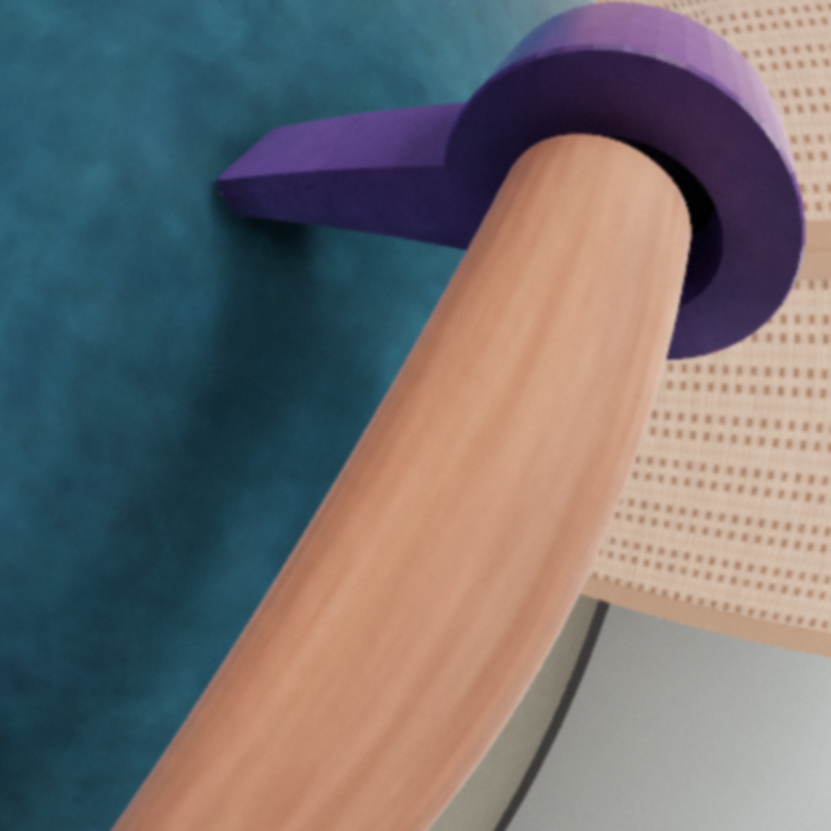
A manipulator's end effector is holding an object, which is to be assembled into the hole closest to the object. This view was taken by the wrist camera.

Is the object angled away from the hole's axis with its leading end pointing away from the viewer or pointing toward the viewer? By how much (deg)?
Toward, 6 deg
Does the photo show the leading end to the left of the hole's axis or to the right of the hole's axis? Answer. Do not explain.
Left
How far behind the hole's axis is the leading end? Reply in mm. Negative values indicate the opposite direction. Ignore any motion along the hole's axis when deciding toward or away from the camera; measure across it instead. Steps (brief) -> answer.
Leading end at [600, 205], hole at [616, 235]
Gap along the axis ≈ 1.1 mm
Pushed straight in, it lands at [601, 201]
Its miss has a component of 27.2 px toward the viewer
Scale that way ≈ 5.75 px/mm
Offset = 27.2 / 5.75 = 4.7 mm
Answer: -4.7
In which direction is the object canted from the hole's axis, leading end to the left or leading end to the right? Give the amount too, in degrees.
Right, 1 deg
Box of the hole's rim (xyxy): [514, 135, 722, 314]
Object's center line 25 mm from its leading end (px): [540, 364]
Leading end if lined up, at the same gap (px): [614, 240]
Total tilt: 6 deg
